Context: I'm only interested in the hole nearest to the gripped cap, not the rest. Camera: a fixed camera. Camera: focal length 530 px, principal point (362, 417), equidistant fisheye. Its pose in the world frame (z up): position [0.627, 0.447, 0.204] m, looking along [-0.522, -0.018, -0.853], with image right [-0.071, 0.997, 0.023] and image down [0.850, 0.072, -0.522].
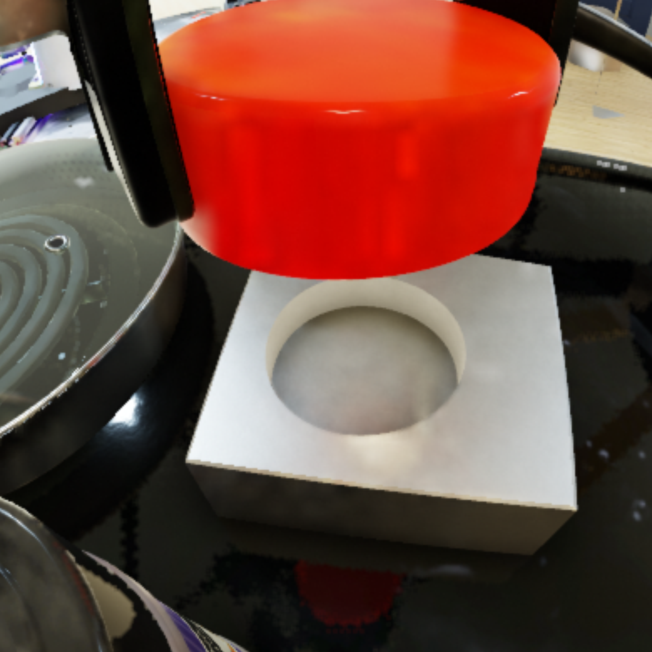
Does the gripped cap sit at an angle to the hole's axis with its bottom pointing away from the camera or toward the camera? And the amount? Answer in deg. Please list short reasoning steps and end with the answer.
If it were straight, the gripped cap would be seen about 59° from end-on
It's seen about 59° from end-on
Its back end leans 59 - 59 = 0°
=> 0 degrees
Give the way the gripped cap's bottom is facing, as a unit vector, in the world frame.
[0.00, 0.01, -1.00]
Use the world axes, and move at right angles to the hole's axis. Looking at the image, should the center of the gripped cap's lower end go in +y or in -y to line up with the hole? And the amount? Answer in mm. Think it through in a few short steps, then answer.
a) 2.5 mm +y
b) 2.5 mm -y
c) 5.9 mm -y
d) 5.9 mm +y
Move right ≈ 3.6 mm, along [-0.05, 1.00, 0.00]
Move away from the camera ≈ 21.1 mm, along [-1.00, -0.05, 0.00]
y: 3.6 × 1.0 + 21.1 × -0.05 = 2.5 mm
=> a
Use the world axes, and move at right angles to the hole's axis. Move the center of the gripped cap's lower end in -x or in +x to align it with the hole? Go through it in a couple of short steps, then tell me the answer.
Move right ≈ 3.6 mm, along [-0.05, 1.00, 0.00]
Move away from the camera ≈ 21.1 mm, along [-1.00, -0.05, 0.00]
x: 3.6 × -0.05 + 21.1 × -1.0 = -21.3 mm
=> -x
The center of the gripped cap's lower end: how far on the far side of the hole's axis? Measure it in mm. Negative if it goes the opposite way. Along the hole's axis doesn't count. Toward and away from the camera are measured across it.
-21.1
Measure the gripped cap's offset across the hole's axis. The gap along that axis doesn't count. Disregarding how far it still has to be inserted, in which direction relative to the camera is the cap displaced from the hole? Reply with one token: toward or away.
toward
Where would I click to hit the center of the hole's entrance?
(365, 346)
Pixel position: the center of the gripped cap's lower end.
(352, 164)
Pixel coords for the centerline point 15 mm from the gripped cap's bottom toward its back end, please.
(352, 76)
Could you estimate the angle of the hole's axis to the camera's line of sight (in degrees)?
39
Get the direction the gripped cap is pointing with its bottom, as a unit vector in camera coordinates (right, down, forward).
[-0.01, 0.53, 0.85]
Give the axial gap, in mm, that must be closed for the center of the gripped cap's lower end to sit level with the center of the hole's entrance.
70.6 mm
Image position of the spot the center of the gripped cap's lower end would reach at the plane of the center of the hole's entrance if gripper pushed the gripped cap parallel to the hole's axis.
(350, 410)
